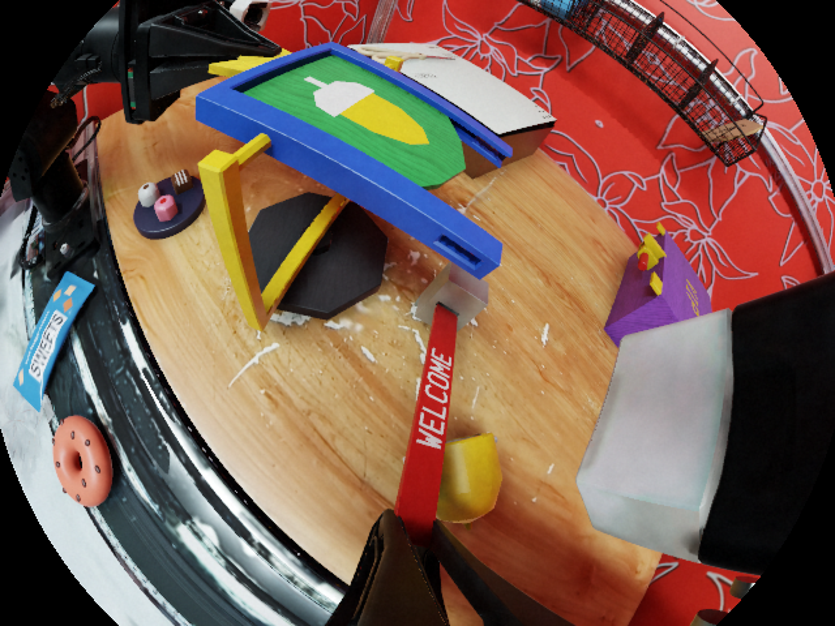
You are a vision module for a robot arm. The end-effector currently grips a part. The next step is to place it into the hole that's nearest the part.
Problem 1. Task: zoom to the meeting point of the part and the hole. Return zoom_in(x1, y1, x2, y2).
zoom_in(370, 280, 510, 420)
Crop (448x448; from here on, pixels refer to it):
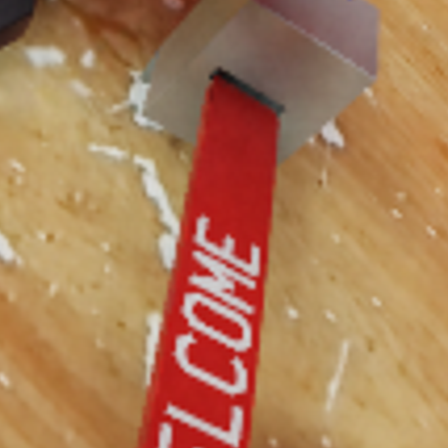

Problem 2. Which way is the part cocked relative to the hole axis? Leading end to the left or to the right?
left

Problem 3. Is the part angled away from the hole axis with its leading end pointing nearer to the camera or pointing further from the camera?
further

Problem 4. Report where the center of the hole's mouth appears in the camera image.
(247, 93)

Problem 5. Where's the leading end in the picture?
(244, 95)

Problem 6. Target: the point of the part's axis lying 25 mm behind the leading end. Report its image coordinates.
(235, 166)

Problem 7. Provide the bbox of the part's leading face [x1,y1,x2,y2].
[210, 72, 277, 117]

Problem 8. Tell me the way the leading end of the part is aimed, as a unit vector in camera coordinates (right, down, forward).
[0.15, -0.58, 0.80]

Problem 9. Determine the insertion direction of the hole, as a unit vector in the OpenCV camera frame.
[0.19, -0.67, 0.72]

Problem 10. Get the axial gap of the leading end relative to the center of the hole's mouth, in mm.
0.7 mm

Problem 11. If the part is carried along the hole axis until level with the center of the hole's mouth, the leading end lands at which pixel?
(244, 93)

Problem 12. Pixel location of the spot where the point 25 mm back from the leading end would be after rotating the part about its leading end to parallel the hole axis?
(230, 176)

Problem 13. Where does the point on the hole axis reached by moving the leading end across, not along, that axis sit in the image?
(247, 95)
